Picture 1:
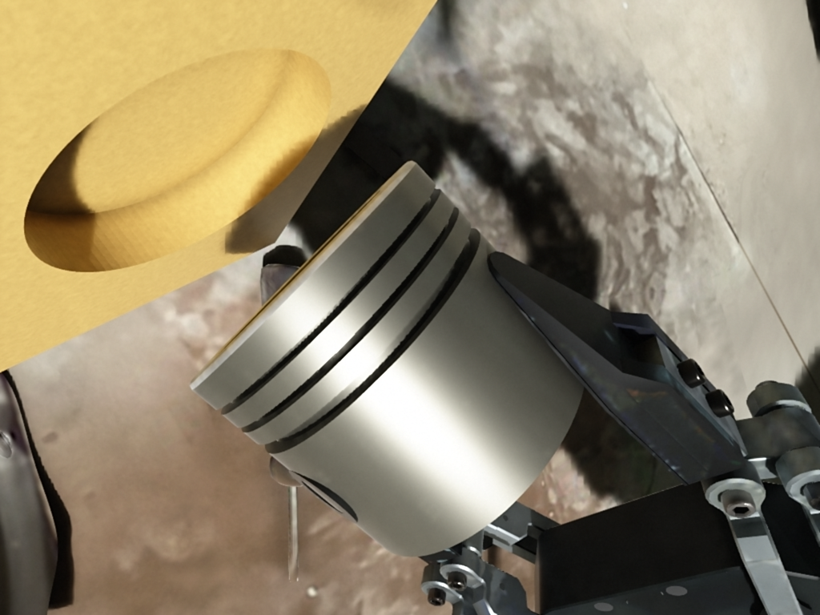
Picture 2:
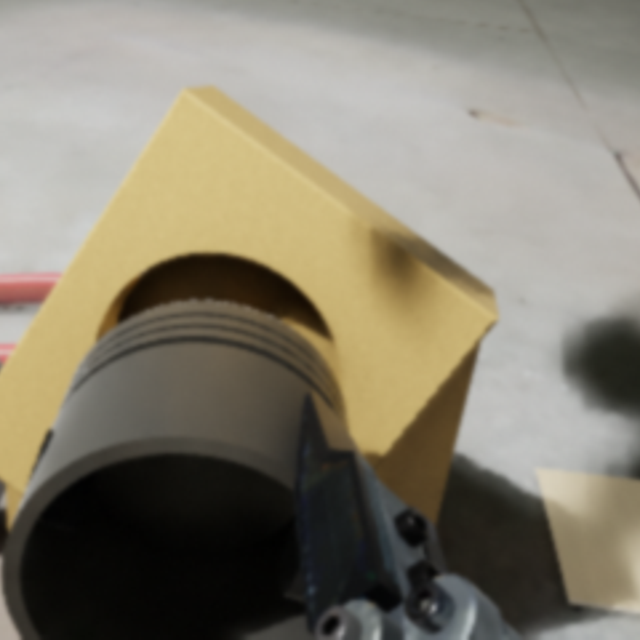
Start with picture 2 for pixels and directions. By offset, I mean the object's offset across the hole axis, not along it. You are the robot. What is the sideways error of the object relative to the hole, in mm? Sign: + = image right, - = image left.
+4.6 mm
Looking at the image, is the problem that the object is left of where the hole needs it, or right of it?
It's right of it.
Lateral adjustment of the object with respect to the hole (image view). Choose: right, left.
Left
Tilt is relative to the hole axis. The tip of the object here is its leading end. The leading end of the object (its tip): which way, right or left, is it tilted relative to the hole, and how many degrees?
Left, 9°
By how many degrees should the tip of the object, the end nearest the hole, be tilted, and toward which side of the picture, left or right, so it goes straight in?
9° to the right
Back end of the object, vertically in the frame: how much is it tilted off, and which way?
11°, down
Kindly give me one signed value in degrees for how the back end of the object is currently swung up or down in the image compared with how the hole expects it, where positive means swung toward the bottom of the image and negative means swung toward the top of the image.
+11°
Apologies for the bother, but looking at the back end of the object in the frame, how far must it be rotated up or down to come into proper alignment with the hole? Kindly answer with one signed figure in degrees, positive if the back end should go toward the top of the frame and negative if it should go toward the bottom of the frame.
+11°
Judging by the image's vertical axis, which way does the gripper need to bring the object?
Up
